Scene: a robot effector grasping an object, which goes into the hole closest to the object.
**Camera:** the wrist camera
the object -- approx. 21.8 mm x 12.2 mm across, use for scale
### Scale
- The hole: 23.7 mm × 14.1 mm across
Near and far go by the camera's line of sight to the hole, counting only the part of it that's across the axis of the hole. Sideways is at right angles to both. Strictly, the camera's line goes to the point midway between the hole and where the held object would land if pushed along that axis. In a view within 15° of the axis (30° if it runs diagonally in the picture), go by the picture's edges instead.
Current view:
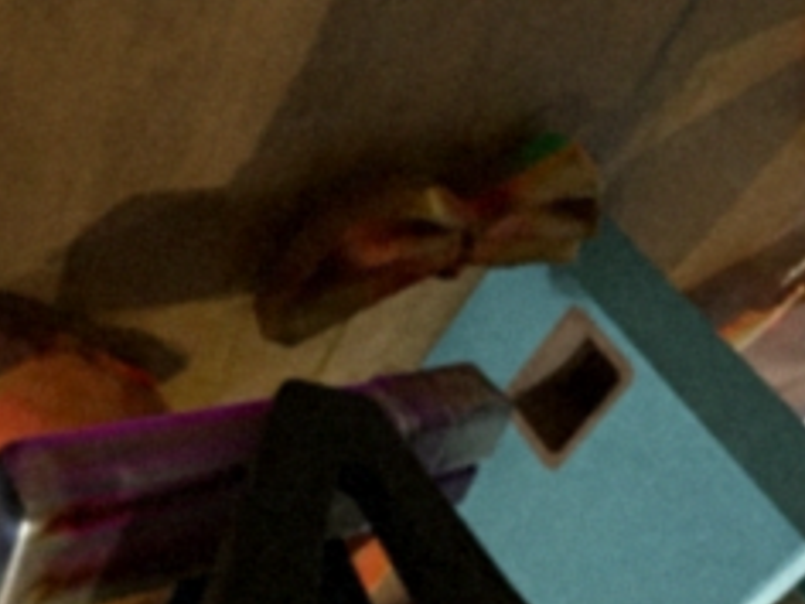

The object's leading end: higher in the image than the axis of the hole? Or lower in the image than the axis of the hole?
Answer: lower
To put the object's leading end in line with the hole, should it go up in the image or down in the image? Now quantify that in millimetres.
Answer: up, 2.8 mm
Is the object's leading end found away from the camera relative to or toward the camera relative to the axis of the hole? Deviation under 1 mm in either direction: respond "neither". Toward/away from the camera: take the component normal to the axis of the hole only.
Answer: toward
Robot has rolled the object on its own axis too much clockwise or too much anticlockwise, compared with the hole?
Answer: anticlockwise
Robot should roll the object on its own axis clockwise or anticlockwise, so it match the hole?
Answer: clockwise
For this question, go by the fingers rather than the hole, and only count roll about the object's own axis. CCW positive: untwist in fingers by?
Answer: -13°
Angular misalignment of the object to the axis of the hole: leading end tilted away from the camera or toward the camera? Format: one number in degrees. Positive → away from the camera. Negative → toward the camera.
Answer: -1
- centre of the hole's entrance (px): [563, 388]
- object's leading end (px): [473, 430]
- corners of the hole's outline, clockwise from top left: [573, 316], [624, 376], [554, 459], [508, 398]
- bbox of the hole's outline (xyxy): [508, 316, 624, 459]
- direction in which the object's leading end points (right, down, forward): [0.78, 0.06, 0.62]
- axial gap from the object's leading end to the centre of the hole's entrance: 29.7 mm
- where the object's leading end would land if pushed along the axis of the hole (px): [580, 400]
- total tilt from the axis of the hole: 2°
